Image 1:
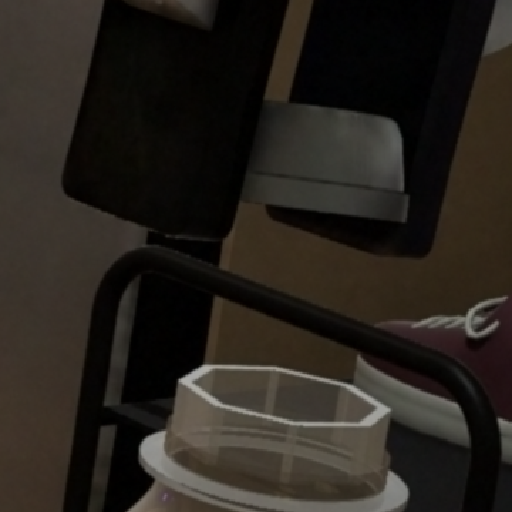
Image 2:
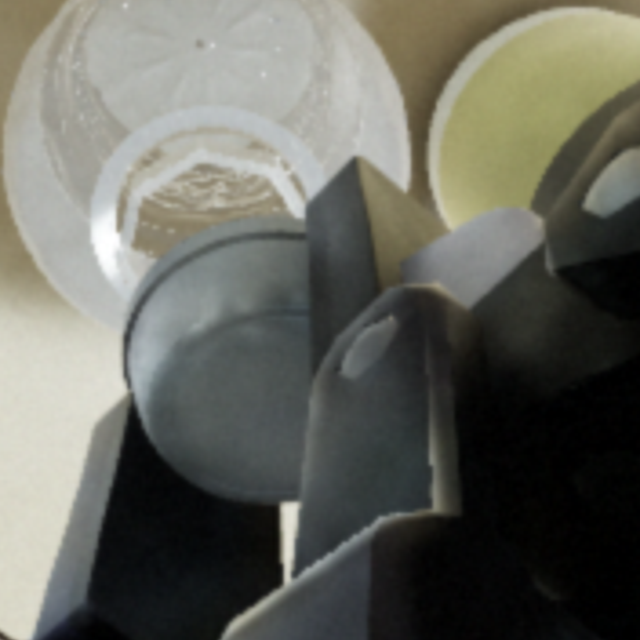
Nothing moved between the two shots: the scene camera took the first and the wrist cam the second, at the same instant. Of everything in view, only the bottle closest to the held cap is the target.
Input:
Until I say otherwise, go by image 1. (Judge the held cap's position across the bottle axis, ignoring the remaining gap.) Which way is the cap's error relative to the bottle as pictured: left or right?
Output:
Left
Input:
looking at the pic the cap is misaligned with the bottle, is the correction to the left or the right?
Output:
to the right
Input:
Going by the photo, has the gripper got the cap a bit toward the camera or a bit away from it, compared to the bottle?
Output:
A bit away from the camera, 3 mm.
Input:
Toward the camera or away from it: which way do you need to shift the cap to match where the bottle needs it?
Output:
Toward
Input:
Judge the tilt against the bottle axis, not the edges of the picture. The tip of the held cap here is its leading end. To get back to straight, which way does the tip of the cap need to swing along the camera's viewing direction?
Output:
Away from the camera
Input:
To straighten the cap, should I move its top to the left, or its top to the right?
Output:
Top to the right
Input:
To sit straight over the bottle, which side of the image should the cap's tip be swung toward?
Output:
Left
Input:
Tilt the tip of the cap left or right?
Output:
Left
